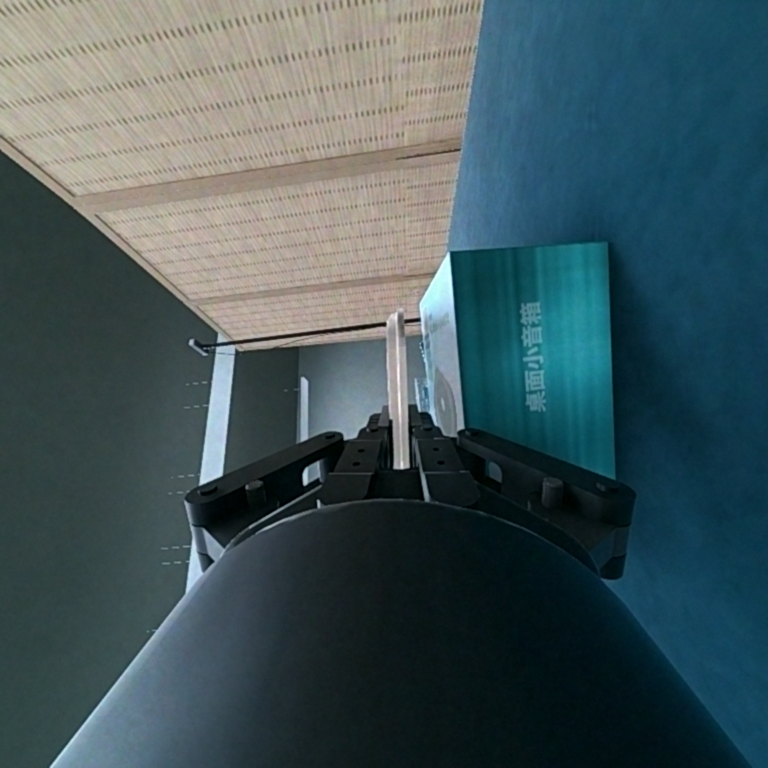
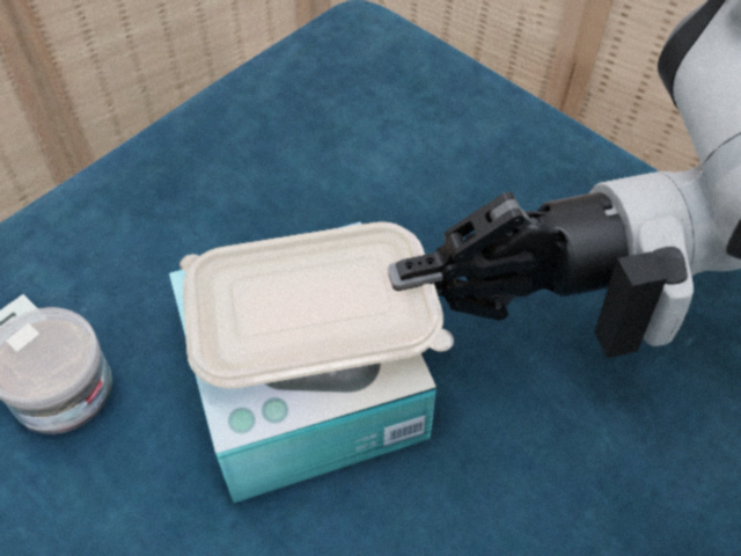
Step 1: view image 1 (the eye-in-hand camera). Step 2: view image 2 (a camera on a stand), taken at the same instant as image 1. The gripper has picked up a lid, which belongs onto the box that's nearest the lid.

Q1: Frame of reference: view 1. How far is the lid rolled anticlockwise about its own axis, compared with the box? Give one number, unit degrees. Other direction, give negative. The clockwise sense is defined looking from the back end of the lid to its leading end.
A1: -9

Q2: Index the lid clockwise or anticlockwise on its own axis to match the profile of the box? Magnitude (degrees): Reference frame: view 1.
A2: 9 degrees anticlockwise

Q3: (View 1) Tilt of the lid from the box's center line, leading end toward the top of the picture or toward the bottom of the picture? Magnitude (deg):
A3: 4 degrees down

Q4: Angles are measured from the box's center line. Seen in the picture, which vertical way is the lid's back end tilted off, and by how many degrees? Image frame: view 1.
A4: Up, 4°

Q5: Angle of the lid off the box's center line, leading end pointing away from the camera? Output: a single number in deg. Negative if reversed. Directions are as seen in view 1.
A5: -1

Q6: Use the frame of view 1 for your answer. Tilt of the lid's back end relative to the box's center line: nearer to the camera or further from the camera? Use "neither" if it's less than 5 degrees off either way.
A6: neither

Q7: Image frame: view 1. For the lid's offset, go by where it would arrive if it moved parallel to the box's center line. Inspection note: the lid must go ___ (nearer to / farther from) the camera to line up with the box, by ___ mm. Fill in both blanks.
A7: Farther from, 13.4 mm

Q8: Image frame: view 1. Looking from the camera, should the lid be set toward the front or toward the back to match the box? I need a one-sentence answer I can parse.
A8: It should be set toward the back.
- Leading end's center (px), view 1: (404, 391)
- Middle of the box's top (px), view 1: (438, 387)
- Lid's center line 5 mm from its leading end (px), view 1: (398, 391)
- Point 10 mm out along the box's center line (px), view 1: (426, 388)
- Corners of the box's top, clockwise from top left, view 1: (448, 249), (474, 545), (434, 449), (419, 303)
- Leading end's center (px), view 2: (310, 300)
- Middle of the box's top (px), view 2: (296, 327)
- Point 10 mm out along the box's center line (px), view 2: (295, 320)
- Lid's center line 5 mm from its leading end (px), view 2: (310, 296)
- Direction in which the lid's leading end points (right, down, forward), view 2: [0.02, 0.62, 0.78]
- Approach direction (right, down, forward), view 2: [-0.03, 0.57, 0.82]
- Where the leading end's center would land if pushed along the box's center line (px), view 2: (311, 321)
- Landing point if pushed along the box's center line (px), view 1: (441, 387)

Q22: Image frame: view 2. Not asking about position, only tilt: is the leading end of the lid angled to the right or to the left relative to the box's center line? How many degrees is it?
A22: 2 degrees right

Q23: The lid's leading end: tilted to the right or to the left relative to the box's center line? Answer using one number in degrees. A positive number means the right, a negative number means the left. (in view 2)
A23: 2
